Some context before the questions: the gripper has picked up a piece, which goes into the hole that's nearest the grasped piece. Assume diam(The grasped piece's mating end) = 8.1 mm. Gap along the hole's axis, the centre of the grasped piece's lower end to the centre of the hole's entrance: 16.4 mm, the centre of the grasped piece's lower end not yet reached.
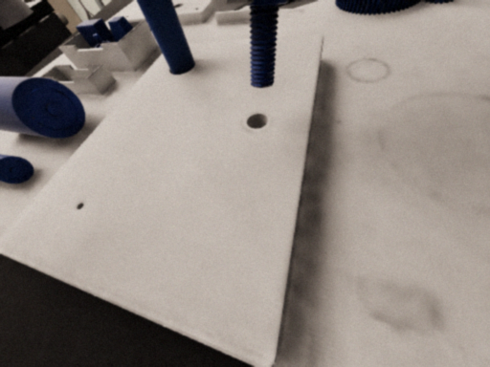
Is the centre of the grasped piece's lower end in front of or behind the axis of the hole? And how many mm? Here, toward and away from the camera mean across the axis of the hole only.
0.9 mm in front
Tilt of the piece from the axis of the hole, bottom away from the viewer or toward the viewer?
Toward
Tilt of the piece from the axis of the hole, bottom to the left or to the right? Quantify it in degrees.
7.1 degrees left
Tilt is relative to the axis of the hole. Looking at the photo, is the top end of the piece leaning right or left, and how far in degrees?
Right, 7.1°
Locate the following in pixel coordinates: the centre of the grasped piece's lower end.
(262,84)
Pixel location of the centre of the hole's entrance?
(257,120)
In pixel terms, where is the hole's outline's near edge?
(258,128)
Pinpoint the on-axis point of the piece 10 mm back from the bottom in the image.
(263,49)
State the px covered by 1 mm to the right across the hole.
2.3
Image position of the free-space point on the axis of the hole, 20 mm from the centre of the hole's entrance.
(251,73)
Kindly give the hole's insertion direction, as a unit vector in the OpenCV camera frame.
[0.16, 0.50, 0.85]
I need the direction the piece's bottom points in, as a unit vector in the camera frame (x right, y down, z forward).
[0.04, 0.68, 0.73]
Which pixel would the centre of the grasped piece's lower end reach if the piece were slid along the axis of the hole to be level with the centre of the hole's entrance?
(265,121)
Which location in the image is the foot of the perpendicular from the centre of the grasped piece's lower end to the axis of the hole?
(252,84)
